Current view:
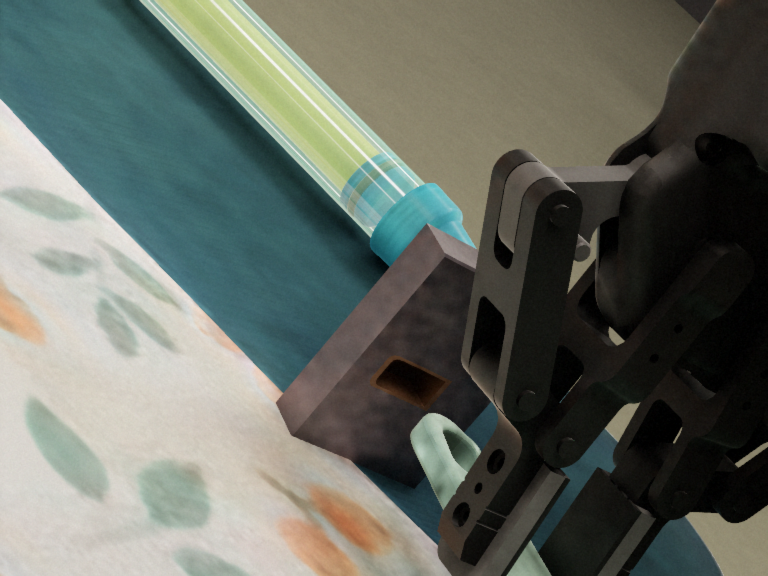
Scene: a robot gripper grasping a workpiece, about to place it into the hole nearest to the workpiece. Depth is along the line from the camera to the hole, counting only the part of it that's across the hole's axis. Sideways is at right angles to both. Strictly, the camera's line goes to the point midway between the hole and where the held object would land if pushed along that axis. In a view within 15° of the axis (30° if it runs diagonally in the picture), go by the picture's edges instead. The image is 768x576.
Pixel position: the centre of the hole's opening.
(409, 382)

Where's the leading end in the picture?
(431, 424)

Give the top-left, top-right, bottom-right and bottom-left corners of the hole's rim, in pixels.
(395, 357), (446, 381), (424, 406), (373, 383)

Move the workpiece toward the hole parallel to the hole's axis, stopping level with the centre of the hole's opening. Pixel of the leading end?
(409, 383)

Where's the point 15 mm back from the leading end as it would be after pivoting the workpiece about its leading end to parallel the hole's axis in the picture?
(450, 459)

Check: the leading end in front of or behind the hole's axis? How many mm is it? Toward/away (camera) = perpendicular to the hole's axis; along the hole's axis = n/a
0 mm

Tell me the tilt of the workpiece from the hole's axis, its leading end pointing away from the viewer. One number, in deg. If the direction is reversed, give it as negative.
3
